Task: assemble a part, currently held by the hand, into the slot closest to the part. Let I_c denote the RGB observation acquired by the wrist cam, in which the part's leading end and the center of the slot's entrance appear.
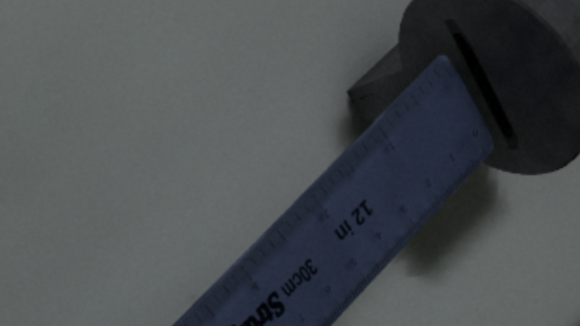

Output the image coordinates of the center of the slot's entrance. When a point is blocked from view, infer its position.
(485, 87)
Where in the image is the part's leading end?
(471, 100)
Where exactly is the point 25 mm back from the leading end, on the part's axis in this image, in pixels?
(412, 161)
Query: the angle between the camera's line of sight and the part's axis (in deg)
51
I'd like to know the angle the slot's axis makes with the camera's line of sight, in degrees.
55
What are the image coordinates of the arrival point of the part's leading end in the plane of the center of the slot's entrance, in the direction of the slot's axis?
(482, 89)
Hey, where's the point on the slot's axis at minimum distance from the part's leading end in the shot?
(474, 97)
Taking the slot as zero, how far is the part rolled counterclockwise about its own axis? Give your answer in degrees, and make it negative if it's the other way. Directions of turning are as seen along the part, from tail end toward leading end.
1
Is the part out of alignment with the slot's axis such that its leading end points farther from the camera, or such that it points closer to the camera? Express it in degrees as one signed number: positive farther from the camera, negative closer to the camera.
5
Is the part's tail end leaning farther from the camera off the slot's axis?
No
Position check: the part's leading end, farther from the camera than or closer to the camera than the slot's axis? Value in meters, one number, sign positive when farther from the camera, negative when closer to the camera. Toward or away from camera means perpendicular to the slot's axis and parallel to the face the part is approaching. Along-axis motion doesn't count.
0.0015
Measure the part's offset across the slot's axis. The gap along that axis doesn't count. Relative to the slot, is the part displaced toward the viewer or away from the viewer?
Away from the viewer
